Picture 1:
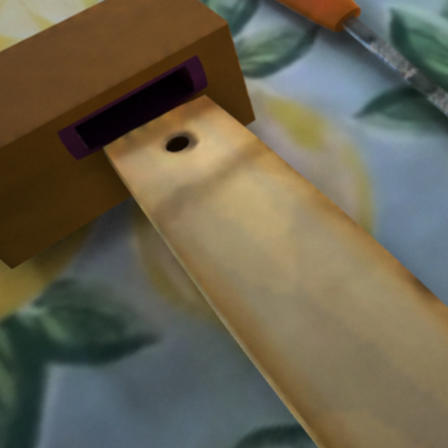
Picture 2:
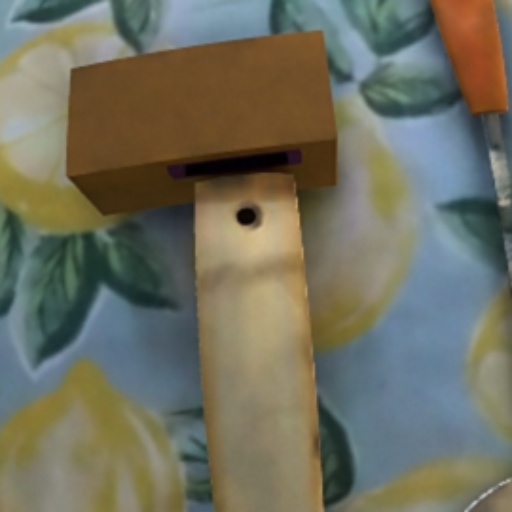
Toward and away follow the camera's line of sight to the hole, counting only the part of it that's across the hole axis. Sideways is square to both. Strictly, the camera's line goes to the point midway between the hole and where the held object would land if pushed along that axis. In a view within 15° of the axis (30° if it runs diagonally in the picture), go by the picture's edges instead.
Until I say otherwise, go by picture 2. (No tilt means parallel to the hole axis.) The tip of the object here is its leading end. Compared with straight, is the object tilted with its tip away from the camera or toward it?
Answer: It's tilted with its tip away from the camera.
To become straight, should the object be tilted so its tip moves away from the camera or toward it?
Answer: It should be tilted so its tip moves toward the camera.
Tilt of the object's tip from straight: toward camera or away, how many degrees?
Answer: Away, 4°
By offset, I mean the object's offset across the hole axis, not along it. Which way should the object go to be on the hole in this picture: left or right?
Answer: left
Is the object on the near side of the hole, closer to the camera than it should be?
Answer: No
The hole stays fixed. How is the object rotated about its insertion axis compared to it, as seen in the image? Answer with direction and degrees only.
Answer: clockwise 3 degrees
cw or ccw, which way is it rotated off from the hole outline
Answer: cw
